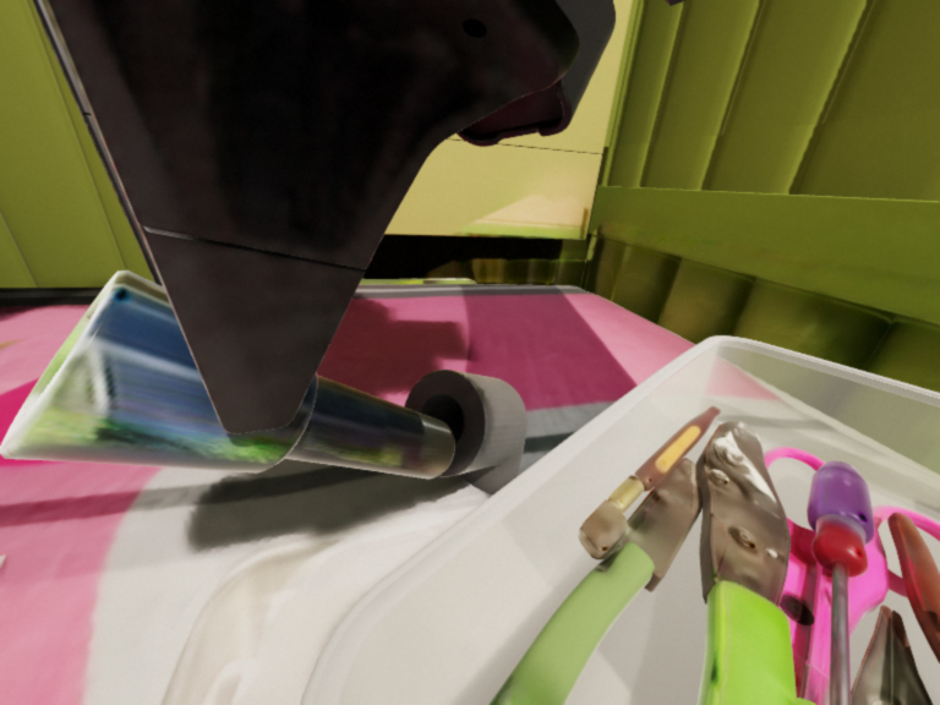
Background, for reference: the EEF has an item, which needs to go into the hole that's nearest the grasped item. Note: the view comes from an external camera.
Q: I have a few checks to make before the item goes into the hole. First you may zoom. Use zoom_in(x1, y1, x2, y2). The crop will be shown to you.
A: zoom_in(280, 290, 570, 580)
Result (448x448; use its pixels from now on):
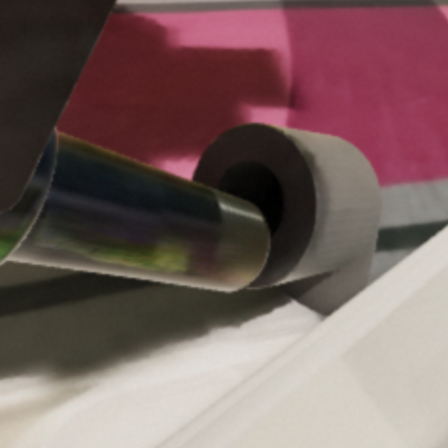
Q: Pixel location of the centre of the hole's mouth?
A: [247, 203]
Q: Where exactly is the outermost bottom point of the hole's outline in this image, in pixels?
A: [250, 248]
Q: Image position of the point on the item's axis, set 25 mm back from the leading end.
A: [158, 224]
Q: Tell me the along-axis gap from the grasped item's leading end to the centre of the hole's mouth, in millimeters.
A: 8.2
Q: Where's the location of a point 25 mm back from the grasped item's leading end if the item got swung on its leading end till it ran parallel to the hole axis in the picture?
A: [159, 256]
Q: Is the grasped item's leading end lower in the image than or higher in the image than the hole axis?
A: lower
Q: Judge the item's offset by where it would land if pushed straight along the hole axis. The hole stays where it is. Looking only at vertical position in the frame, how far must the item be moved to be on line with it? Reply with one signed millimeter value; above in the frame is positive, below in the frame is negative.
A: +9.8 mm
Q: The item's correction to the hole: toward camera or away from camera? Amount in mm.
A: Away from camera, 2.5 mm.
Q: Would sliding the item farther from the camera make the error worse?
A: No
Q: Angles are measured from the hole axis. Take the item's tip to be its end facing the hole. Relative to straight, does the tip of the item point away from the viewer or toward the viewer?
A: toward
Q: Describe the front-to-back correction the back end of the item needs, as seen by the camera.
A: Leaning toward the camera
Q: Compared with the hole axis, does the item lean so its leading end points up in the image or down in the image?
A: down
